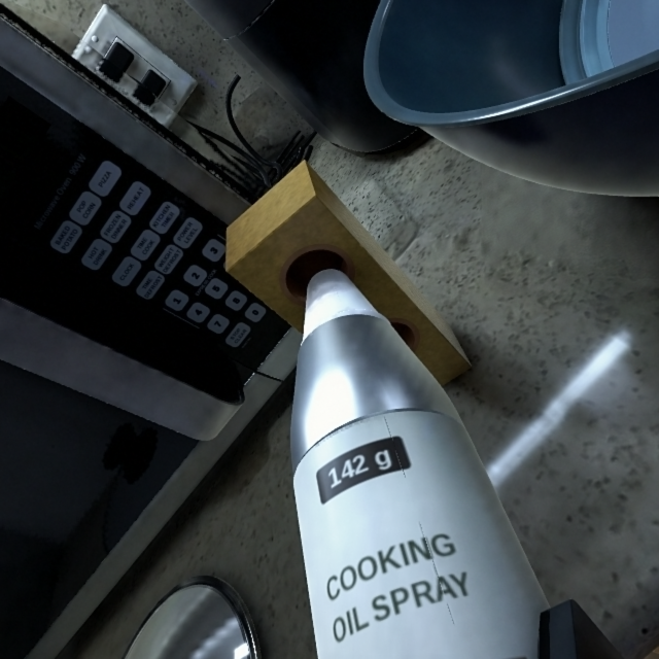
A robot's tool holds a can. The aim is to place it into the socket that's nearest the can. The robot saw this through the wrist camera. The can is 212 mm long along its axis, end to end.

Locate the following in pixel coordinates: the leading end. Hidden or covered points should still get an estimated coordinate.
(327, 283)
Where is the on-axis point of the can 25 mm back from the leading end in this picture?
(338, 320)
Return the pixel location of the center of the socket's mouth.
(317, 277)
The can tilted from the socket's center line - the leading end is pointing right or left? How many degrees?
Left, 1.0°
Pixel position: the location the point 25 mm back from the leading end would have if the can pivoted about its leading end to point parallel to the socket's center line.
(337, 318)
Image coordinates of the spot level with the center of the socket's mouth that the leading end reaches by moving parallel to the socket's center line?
(326, 278)
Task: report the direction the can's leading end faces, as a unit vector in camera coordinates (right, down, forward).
[-0.18, -0.66, 0.73]
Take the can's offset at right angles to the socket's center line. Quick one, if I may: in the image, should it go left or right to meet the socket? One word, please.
left
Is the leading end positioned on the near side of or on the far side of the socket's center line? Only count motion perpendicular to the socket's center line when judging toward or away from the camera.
Far side
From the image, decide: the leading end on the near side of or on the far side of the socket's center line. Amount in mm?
Far side, 2 mm
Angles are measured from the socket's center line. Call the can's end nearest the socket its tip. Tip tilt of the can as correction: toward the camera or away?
As correction, the tip should be tilted 3.5° away from the camera.
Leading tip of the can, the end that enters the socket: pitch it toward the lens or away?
Away
